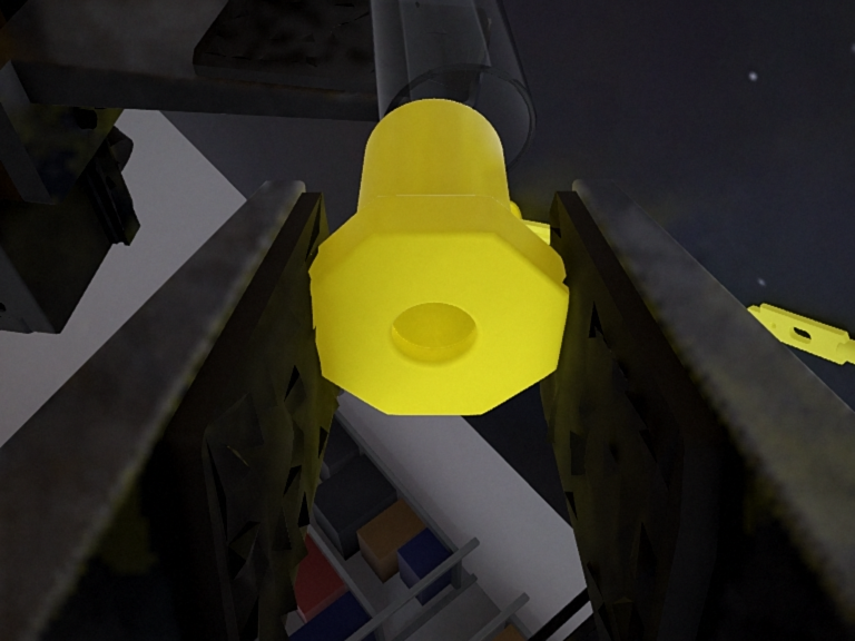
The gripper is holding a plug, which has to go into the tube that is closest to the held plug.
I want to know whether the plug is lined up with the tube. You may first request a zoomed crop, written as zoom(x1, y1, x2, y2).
zoom(220, 0, 710, 490)
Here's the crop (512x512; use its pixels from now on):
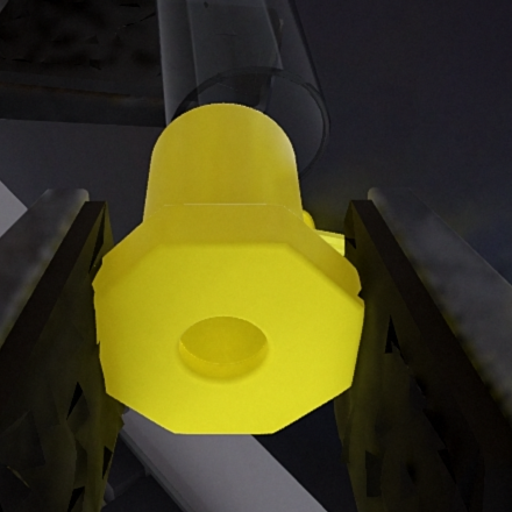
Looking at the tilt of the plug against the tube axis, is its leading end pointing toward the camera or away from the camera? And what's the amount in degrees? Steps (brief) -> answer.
If it were straight, the plug would be seen about 40° from end-on
It's seen about 33° from end-on
Its back end leans 40 - 33 = 7° toward the camera, so its leading end points away from the camera
Answer: 7° away
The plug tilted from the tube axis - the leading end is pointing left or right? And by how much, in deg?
5° right
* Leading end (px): (223, 167)
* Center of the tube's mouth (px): (249, 140)
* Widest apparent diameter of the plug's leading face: 144 px
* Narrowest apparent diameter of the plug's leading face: 124 px
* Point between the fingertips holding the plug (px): (228, 312)
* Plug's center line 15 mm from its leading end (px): (223, 252)
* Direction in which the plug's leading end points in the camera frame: [0.01, -0.70, 0.71]
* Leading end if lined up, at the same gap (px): (254, 165)
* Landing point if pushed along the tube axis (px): (219, 143)
